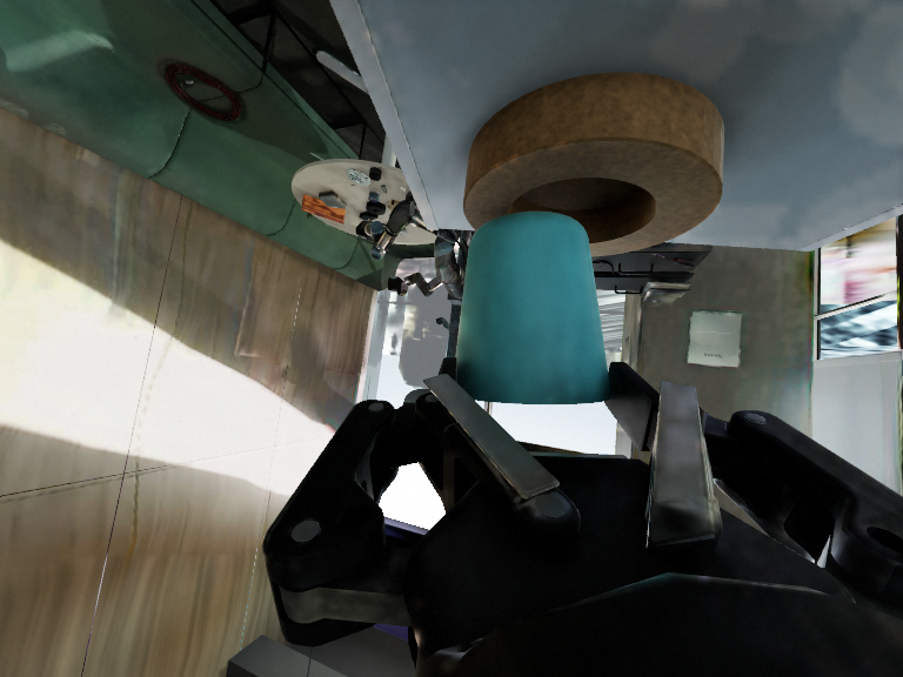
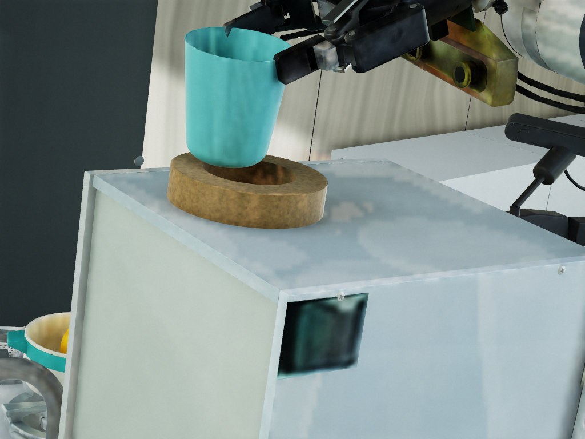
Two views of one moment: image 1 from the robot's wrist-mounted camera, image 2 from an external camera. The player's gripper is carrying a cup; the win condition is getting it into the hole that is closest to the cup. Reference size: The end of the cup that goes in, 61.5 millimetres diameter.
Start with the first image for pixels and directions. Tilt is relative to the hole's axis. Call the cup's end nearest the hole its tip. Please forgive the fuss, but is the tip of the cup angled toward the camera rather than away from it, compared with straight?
Yes

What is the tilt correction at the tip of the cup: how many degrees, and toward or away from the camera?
5° away from the camera

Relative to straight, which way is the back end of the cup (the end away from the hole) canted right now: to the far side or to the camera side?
Far side

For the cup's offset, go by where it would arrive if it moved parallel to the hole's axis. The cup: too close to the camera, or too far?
Too far

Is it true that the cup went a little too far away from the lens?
Yes

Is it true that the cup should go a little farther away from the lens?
No

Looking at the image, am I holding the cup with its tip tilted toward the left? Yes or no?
Yes

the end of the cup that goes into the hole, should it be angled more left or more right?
right

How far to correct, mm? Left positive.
-24 mm

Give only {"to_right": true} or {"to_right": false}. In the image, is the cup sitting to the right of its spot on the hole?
{"to_right": false}

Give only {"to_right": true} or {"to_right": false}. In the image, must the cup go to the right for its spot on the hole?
{"to_right": true}
